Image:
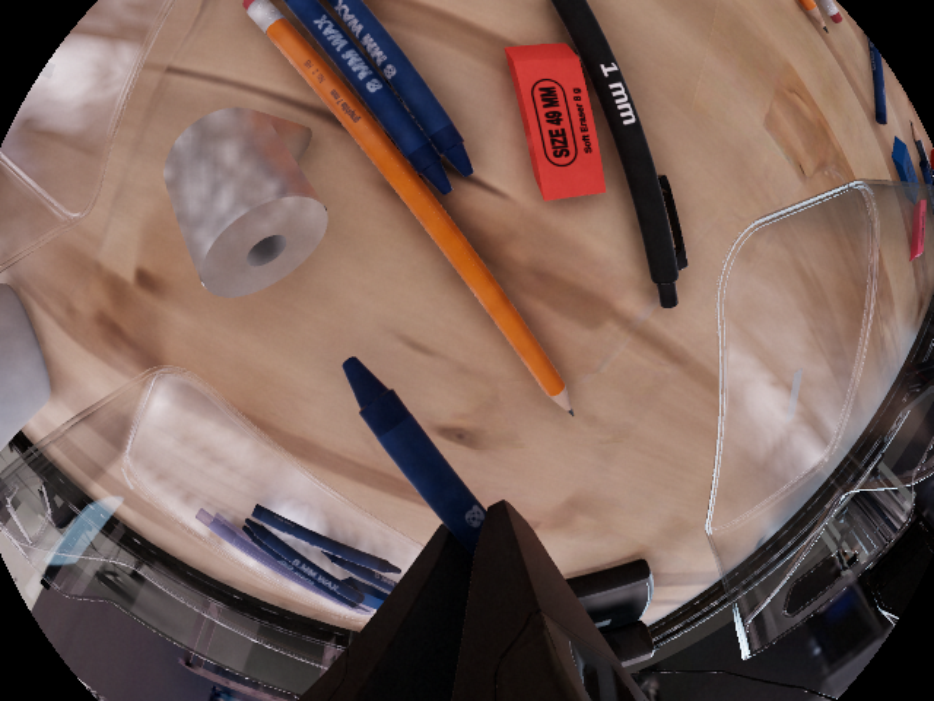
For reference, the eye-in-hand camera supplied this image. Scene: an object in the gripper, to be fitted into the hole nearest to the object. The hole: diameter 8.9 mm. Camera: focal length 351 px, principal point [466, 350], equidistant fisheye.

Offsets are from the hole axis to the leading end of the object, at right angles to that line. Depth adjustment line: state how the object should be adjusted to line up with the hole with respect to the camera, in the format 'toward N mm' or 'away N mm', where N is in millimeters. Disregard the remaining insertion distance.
toward 4.1 mm
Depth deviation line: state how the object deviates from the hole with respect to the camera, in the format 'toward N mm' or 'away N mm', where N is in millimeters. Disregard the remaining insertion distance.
away 4.1 mm
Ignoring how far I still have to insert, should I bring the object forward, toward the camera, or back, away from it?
I should bring it forward.
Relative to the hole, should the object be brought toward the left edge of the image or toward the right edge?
It should be brought toward the left edge.
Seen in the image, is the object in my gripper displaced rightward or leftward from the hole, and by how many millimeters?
Rightward, 2.2 mm
